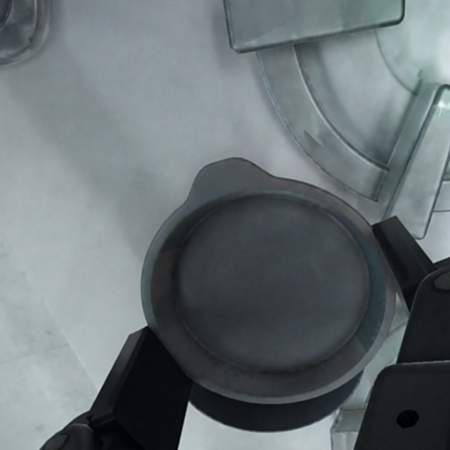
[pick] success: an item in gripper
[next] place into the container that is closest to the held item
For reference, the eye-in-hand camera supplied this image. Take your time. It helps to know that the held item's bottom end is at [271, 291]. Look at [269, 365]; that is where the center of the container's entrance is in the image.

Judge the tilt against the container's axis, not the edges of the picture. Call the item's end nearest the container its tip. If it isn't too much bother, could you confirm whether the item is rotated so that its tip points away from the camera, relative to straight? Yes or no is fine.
Yes

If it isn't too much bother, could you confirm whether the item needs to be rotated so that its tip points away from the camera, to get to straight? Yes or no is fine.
No

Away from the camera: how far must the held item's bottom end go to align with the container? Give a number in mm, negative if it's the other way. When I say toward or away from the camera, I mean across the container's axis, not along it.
29.1

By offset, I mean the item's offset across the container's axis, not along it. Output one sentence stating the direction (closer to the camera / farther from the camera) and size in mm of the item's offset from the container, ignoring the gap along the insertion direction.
The item is 29.1 mm closer to the camera.

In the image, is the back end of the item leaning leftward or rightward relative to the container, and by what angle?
Leftward, 2°

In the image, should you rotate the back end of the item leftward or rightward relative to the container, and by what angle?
Rightward, 2°

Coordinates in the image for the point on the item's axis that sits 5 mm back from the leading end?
[271, 299]

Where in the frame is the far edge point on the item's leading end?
[270, 373]

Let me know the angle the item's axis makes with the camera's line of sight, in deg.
26°

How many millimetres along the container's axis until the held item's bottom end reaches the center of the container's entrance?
3.1 mm

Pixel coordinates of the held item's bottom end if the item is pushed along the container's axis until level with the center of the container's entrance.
[271, 285]

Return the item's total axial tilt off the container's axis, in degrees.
4°
